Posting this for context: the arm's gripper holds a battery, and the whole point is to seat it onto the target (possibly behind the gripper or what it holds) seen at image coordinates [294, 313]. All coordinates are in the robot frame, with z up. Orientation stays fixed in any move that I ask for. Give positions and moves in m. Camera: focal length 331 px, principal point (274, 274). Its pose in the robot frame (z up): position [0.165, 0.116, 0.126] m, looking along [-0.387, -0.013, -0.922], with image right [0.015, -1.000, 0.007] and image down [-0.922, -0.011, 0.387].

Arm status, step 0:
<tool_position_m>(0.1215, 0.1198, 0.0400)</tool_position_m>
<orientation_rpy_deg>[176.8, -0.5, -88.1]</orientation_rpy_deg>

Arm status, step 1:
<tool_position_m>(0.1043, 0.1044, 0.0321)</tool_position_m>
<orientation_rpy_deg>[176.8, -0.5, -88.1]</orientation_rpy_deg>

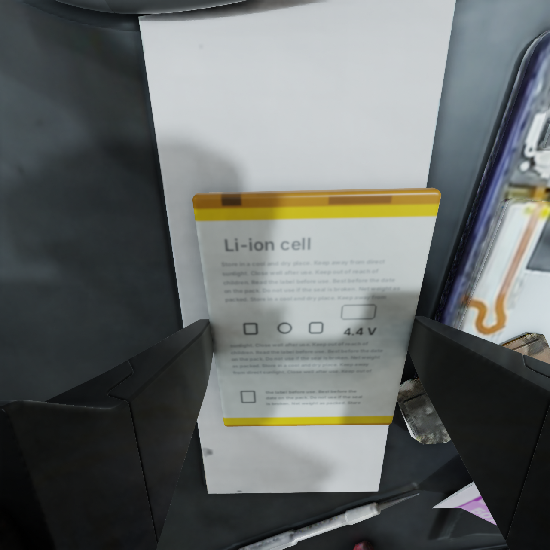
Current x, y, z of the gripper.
(0.1043, 0.1044, 0.0321)
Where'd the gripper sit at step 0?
(0.1215, 0.1198, 0.0400)
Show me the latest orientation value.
[176.8, -0.5, -88.1]
